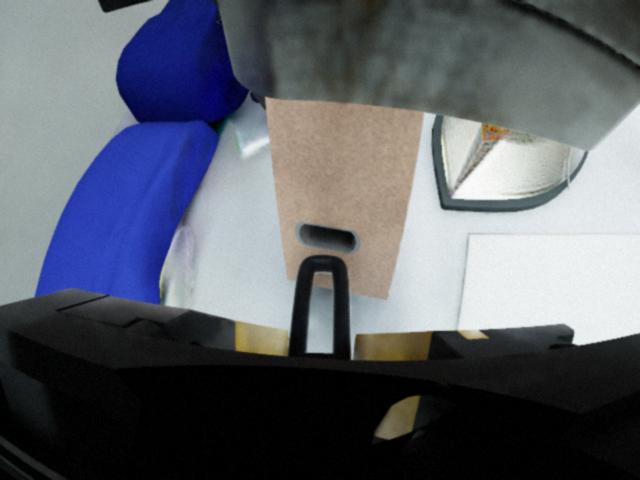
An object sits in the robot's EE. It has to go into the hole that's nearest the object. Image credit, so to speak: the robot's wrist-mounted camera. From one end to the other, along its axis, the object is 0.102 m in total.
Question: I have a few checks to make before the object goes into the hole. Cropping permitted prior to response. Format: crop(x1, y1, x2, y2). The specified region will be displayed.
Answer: crop(230, 220, 440, 430)
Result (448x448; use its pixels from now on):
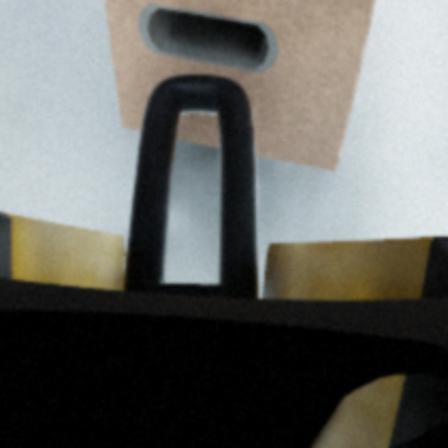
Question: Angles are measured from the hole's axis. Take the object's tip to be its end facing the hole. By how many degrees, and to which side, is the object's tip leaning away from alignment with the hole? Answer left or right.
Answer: 15.2 degrees, left
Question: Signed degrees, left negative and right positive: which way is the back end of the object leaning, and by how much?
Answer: +15.2°
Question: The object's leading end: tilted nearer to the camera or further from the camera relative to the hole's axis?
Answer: nearer
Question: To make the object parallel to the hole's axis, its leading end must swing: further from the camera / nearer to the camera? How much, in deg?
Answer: further, 5.9°
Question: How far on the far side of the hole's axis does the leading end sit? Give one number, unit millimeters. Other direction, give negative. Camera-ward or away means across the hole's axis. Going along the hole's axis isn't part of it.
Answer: 6.2
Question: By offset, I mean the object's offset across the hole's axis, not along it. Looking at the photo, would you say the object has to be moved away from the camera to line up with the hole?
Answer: No
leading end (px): (199, 79)
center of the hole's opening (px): (207, 38)
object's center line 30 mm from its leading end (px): (192, 233)
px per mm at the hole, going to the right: 5.5
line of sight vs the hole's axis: 44.2°
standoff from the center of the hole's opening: 4.2 mm
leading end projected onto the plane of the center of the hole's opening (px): (205, 63)
